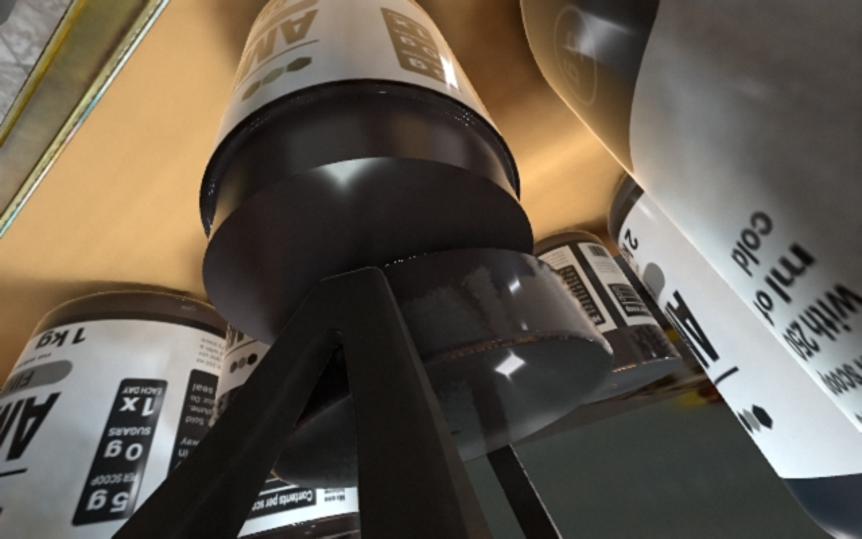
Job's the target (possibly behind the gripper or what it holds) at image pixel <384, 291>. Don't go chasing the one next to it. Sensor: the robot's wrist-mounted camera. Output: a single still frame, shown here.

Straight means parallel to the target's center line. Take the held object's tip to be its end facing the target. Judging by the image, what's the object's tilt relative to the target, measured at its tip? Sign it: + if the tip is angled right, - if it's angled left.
-4°
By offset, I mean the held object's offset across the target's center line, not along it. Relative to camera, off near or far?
Far
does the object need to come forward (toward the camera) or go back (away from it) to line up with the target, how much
forward, 25.5 mm
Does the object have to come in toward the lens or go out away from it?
in
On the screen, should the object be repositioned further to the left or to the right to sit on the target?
It should be repositioned further to the left.
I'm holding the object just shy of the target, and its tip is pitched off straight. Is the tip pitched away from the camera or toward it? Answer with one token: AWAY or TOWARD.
AWAY
